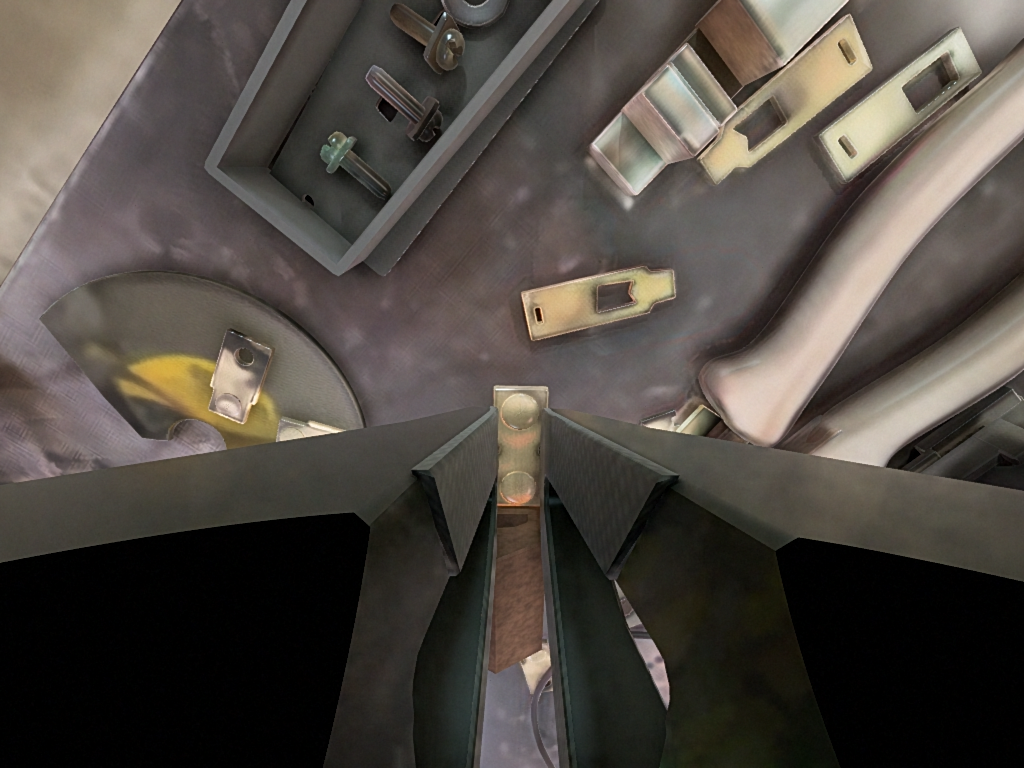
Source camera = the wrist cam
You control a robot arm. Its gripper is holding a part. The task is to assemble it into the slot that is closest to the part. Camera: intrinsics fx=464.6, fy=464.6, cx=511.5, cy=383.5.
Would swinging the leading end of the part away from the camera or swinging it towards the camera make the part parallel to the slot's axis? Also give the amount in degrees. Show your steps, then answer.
Leading end at (517, 505)
20 mm back along its center line: (520, 406)
If it were straight, that would be at (519, 409)
The difference has a component of 2.9 px away from the camera
At about 2.34 px/mm, that's 2.9 / 2.34 = 1.2 mm
Its tail end leans asin(1.2 / 20) = 3° that way, so its leading end points towards the camera
Final answer: away, 3 degrees
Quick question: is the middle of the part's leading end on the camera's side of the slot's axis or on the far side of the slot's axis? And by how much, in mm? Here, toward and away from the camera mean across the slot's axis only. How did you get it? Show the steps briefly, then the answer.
Leading end at (517, 505), slot at (497, 520)
Gap along the axis ≈ 0.9 mm
Pushed straight in, it lands at (517, 509)
Its miss has a component of 11.4 px away from the camera
Scale that way ≈ 3.35 px/mm
Offset = 11.4 / 3.35 = 3.4 mm
Final answer: far side, 3.4 mm
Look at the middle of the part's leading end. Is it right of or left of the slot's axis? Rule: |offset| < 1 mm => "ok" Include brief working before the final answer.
Leading end at (517, 505), slot at (497, 520)
Gap along the axis ≈ 0.9 mm
Pushed straight in, it lands at (517, 509)
Its miss has a component of 20.1 px right
Scale that way ≈ 5.36 px/mm
Offset = 20.1 / 5.36 = 3.8 mm
Final answer: right
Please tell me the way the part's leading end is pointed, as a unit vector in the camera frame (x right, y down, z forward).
[-0.02, 0.95, 0.30]
